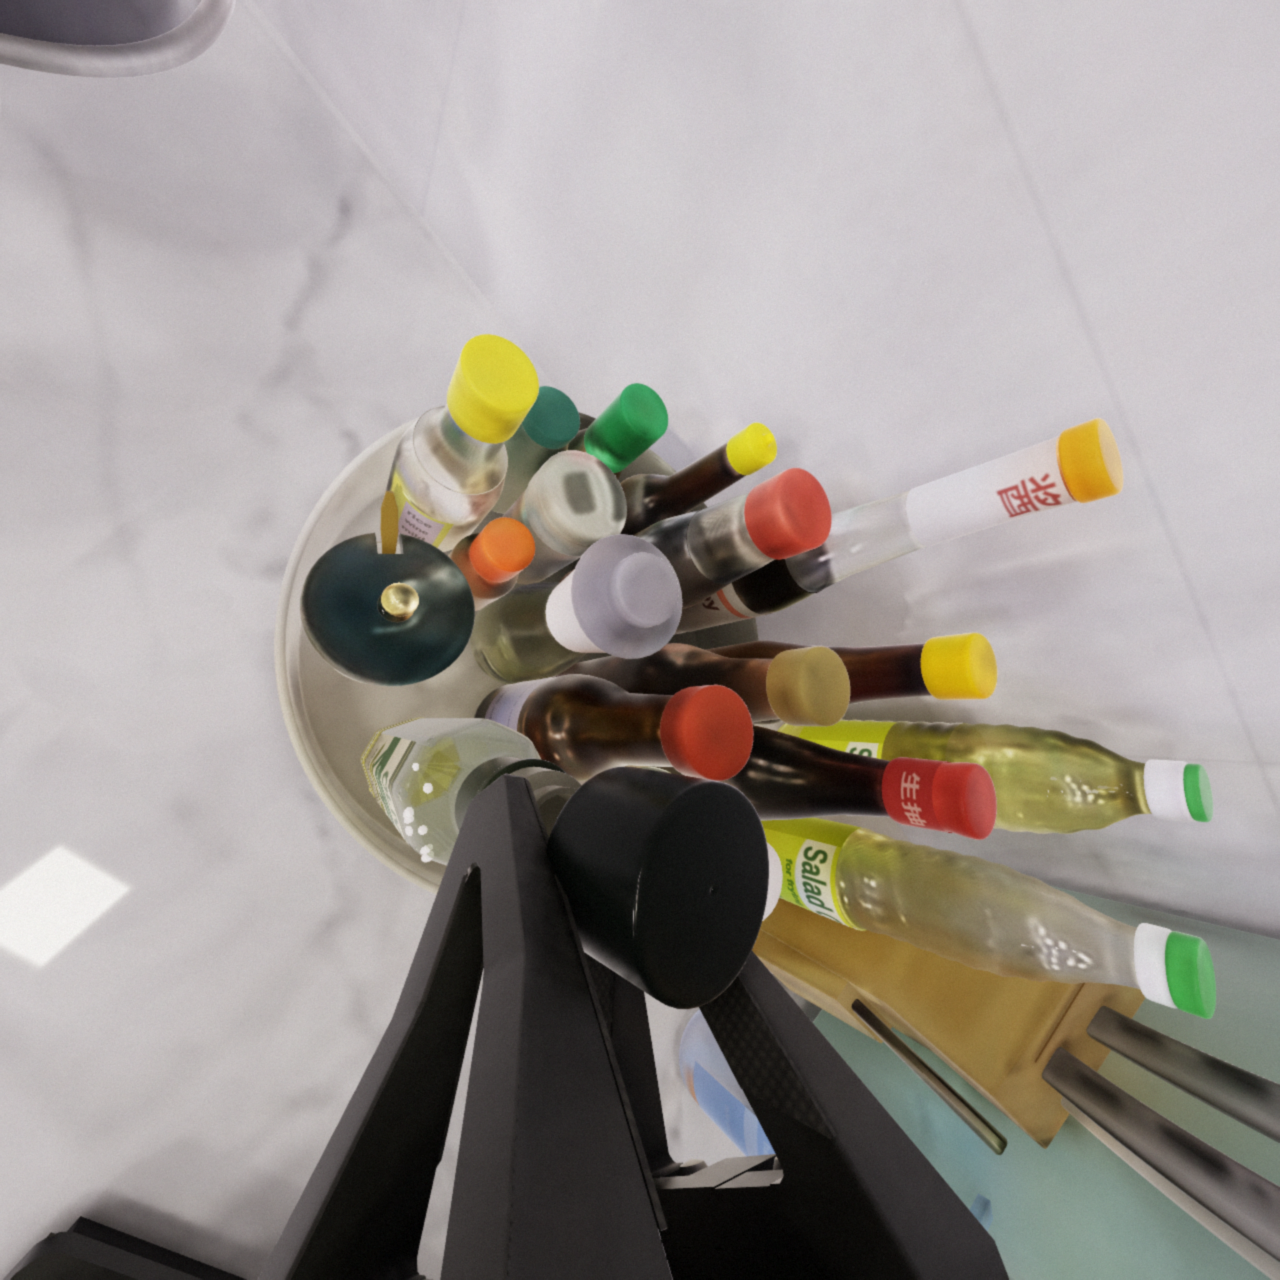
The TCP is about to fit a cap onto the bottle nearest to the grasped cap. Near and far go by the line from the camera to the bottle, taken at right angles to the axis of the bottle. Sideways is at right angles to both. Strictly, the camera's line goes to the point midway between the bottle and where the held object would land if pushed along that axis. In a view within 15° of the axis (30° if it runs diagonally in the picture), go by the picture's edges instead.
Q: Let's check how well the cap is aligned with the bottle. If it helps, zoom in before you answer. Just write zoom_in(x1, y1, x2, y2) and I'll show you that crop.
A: zoom_in(480, 740, 780, 1040)
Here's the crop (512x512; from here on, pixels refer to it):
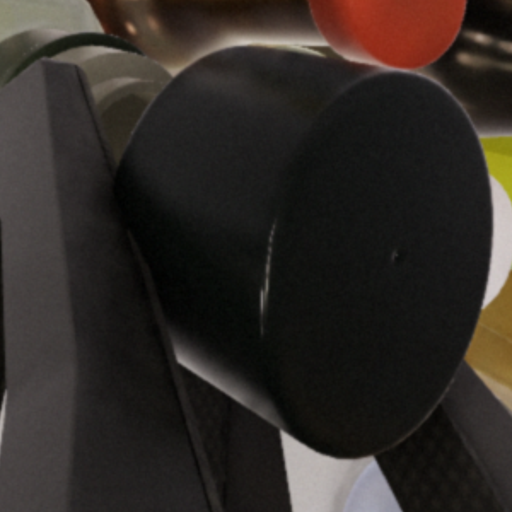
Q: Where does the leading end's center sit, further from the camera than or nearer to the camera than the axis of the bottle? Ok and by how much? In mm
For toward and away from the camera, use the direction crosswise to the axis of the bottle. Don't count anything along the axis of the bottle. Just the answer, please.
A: Nearer, 1.8 mm
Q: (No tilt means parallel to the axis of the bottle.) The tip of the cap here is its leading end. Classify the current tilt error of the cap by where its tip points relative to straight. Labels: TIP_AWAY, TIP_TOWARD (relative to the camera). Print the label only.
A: TIP_TOWARD
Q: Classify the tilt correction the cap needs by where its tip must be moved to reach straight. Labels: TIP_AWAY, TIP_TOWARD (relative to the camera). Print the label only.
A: TIP_AWAY
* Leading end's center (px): (231, 193)
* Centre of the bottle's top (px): (140, 156)
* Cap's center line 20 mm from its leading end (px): (379, 249)
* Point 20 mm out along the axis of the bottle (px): (214, 191)
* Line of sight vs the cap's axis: 43 degrees
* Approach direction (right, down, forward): [-0.54, 0.13, 0.83]
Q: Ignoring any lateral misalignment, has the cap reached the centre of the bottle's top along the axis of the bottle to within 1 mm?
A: No
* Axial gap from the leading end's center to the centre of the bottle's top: 26.2 mm
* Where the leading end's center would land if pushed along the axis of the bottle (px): (131, 146)
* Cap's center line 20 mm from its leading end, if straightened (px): (350, 249)
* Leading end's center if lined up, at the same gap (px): (242, 205)
